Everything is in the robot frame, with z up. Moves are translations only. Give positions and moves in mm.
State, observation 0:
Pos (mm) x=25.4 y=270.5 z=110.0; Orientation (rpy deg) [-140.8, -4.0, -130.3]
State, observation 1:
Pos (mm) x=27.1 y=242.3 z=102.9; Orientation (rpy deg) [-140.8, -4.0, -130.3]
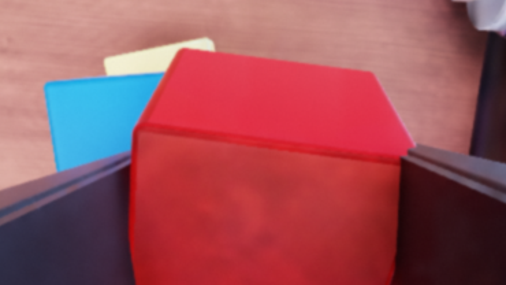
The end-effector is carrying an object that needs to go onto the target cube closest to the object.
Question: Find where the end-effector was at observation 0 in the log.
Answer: x=25.4 y=270.5 z=110.0
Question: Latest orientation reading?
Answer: [-140.8, -4.0, -130.3]
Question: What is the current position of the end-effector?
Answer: x=27.1 y=242.3 z=102.9
